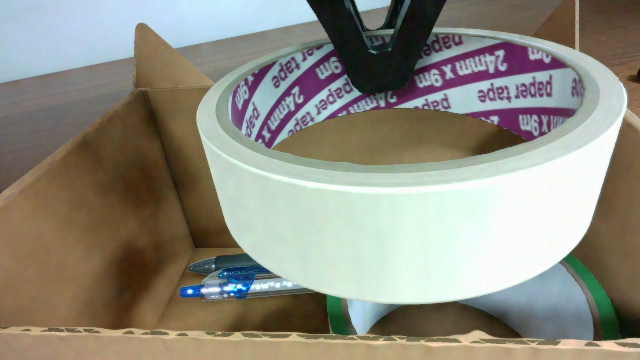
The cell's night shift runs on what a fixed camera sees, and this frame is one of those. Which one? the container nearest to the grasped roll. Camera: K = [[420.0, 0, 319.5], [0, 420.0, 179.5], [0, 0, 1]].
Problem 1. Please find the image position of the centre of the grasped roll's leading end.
(393, 169)

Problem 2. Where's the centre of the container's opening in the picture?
(326, 156)

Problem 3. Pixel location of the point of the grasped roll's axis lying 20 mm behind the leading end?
(392, 97)

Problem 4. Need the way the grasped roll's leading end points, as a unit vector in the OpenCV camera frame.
[0.11, 0.83, 0.54]

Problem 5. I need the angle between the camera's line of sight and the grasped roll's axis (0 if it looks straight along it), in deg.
58°

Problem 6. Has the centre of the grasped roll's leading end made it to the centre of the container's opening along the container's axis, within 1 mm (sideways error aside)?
No

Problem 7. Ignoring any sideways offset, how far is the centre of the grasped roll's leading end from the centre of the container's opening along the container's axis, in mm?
4.7 mm

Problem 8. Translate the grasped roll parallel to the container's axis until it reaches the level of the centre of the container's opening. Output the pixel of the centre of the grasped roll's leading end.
(393, 184)

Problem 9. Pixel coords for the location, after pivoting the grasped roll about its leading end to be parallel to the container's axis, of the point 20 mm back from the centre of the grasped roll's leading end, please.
(394, 97)

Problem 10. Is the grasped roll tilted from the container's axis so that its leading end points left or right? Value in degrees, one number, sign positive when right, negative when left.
1

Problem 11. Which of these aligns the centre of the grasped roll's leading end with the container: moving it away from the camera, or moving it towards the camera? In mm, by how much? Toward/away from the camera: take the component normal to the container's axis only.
Away, 16.6 mm

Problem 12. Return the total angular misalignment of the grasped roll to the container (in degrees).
1°
